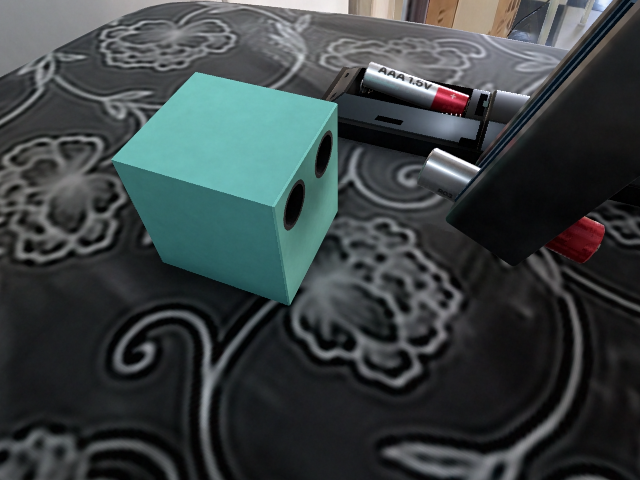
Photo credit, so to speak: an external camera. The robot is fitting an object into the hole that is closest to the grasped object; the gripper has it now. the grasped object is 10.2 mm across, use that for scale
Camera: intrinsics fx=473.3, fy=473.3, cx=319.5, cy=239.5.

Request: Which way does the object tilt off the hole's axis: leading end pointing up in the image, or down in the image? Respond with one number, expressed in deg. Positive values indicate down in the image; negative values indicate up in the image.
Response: -11
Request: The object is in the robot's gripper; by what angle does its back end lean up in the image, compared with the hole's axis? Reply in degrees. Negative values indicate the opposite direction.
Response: -11
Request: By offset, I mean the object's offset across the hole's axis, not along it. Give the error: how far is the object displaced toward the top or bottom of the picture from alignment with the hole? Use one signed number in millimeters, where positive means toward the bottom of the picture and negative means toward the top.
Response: -3.6 mm
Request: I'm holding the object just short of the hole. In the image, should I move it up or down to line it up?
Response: down
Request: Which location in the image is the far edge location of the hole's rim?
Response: (329, 155)
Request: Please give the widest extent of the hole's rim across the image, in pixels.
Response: 41
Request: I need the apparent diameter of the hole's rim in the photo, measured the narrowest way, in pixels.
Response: 12
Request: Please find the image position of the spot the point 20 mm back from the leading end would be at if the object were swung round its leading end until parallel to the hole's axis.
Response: (505, 185)
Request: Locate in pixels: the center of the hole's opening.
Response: (324, 154)
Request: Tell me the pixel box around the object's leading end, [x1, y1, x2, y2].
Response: [415, 146, 434, 183]
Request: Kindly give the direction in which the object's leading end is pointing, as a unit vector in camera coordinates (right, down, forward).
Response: [-0.86, -0.47, 0.22]
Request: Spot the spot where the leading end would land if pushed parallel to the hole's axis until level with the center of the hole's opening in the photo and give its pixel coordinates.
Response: (322, 140)
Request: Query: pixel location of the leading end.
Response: (424, 165)
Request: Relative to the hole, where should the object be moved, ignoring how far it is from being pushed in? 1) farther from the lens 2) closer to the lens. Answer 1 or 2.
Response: 1
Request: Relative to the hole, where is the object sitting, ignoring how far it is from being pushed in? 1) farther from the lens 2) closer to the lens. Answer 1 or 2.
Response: 2
